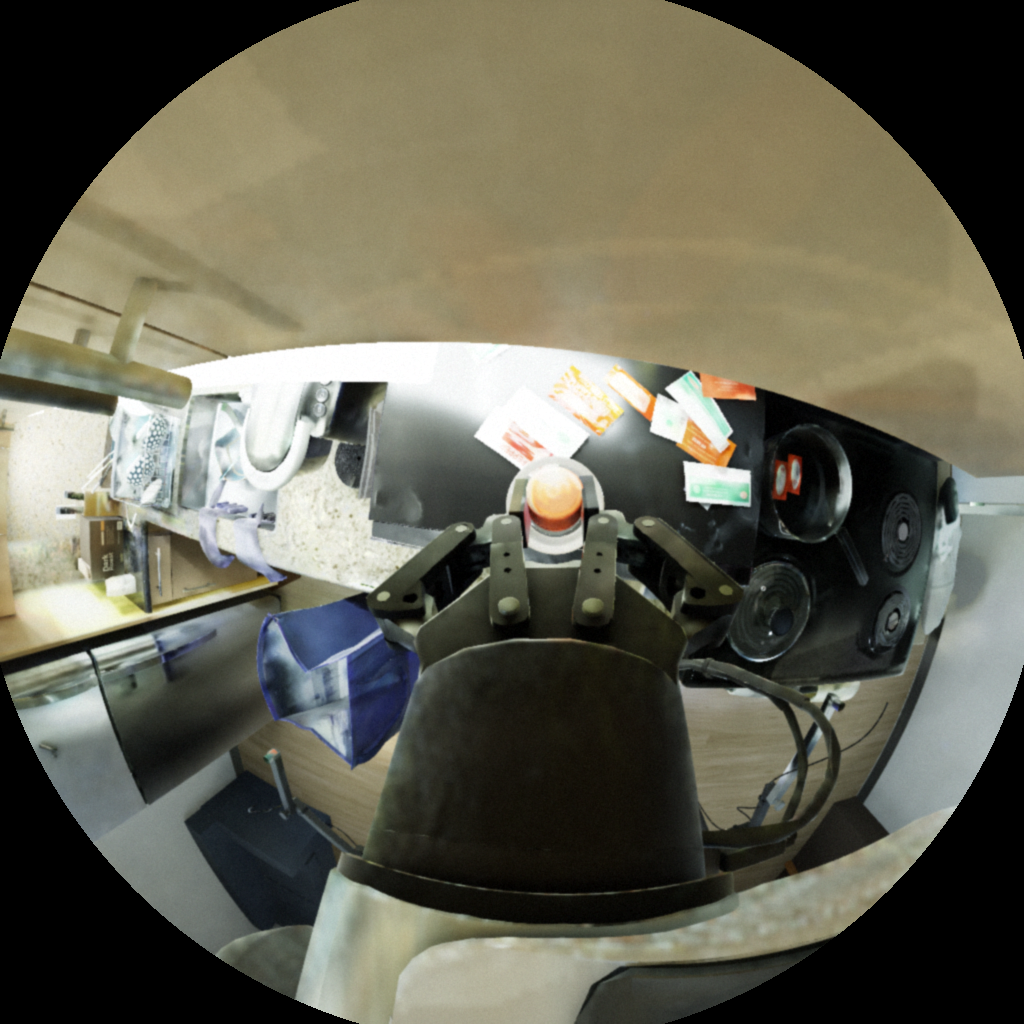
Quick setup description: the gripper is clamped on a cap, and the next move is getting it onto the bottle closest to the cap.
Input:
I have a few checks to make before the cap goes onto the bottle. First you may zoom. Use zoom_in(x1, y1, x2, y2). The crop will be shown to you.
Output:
zoom_in(520, 440, 640, 560)
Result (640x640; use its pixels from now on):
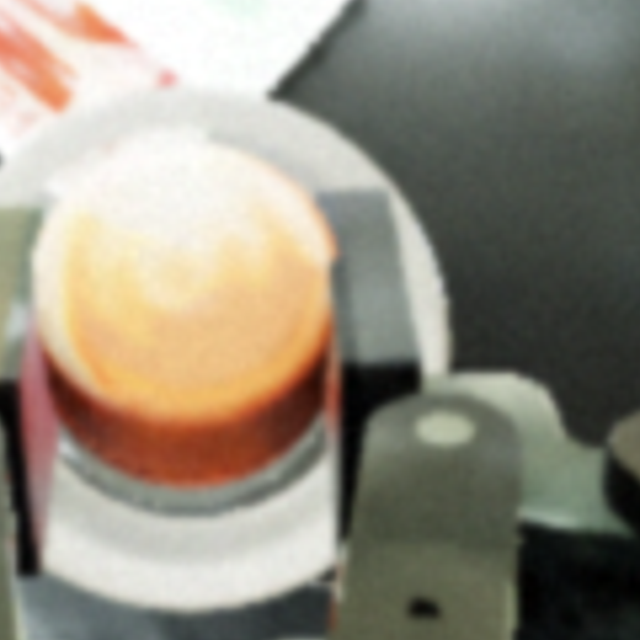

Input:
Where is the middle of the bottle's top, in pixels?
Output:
[184, 352]

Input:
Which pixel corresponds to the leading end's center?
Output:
[188, 347]

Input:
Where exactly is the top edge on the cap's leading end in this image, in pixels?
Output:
[189, 213]

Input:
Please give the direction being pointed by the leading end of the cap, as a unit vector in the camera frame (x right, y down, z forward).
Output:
[0.13, 0.37, 0.92]

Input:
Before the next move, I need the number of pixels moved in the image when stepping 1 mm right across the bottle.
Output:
9.4

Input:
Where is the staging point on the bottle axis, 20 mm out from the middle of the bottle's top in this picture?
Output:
[181, 354]

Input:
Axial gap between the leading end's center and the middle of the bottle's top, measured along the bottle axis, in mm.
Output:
Unclear when looking along the axis: probably 1 to 23 mm. A look from the side would help.

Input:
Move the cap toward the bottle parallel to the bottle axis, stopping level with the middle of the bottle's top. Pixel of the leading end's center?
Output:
[189, 346]

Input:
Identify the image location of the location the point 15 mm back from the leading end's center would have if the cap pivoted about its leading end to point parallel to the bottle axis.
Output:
[186, 348]

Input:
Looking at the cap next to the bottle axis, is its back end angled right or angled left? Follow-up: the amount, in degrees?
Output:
Left, 0.5°

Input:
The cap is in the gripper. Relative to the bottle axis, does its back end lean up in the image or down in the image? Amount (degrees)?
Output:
Up, 23.0°

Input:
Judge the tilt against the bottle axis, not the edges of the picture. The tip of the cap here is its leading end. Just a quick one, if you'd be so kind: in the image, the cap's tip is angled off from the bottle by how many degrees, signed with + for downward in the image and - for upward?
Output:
+23.0°

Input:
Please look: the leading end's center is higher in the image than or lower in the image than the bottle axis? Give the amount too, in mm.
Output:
Higher, 0.6 mm

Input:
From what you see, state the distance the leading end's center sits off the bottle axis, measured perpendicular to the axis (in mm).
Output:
0.8 mm
